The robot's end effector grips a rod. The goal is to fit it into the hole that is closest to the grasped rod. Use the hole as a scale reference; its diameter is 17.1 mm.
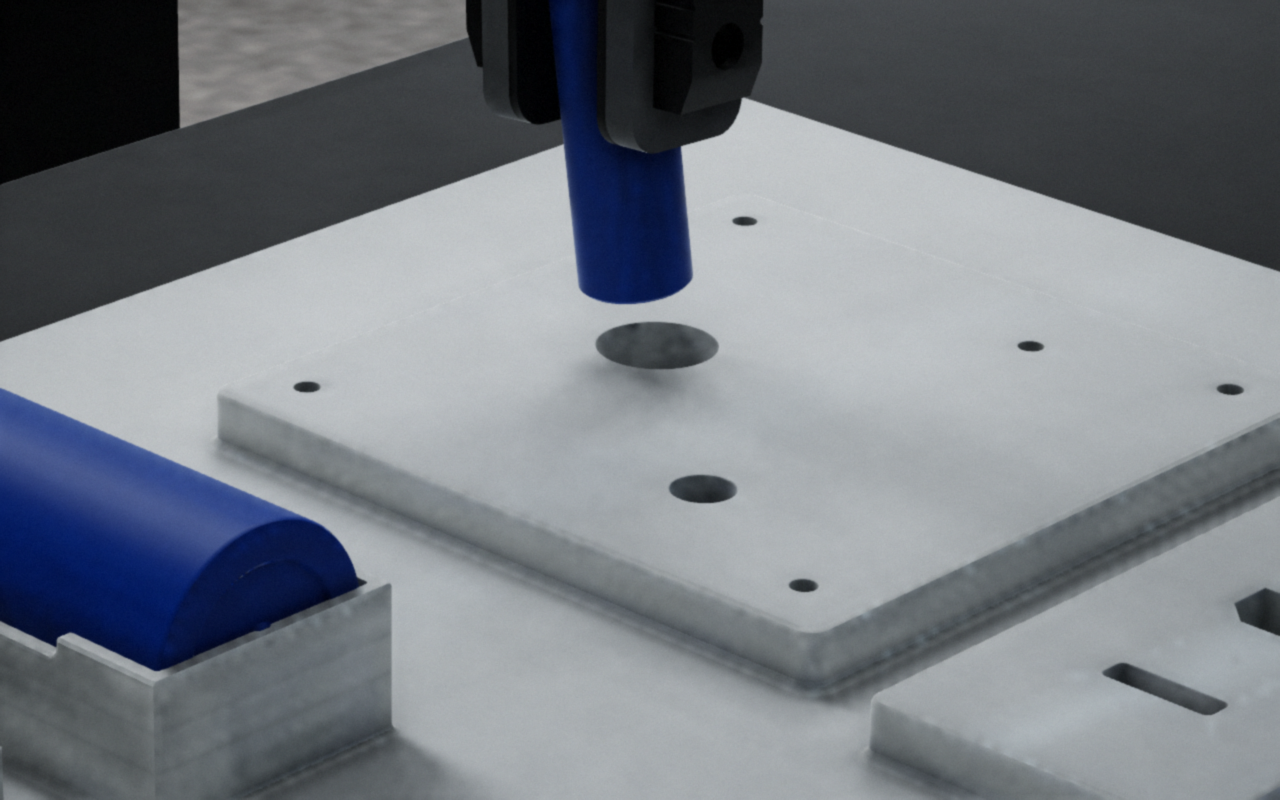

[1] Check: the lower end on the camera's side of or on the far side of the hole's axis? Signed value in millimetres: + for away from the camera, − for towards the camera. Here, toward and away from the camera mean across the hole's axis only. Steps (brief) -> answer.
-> Lower end at (636, 282), hole at (657, 344)
Gap along the axis ≈ 10.1 mm
Pushed straight in, it lands at (634, 349)
Its miss has a component of 4.8 px towards the camera
Scale that way ≈ 2.72 px/mm
Offset = 4.8 / 2.72 = 1.8 mm
Answer: -1.8
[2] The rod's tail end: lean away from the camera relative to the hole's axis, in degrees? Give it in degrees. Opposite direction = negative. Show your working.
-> Lower end at (636, 282)
20 mm back along its center line: (622, 149)
If it were straight, that would be at (638, 148)
The difference has a component of 1.4 px towards the camera
At about 2.51 px/mm, that's 1.4 / 2.51 = 0.6 mm
Its tail end leans asin(0.6 / 20) = 2° that way, so its lower end points away from the camera
Answer: -2
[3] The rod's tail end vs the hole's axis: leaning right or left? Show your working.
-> Lower end at (636, 282)
20 mm back along its center line: (622, 149)
If it were straight, that would be at (638, 148)
The difference has a component of 15.9 px left
At about 7.23 px/mm, that's 15.9 / 7.23 = 2.2 mm
Its tail end leans asin(2.2 / 20) = 6° that way, so its lower end points right
Answer: Left
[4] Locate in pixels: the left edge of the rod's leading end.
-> (578, 286)
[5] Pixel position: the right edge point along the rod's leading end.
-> (693, 277)
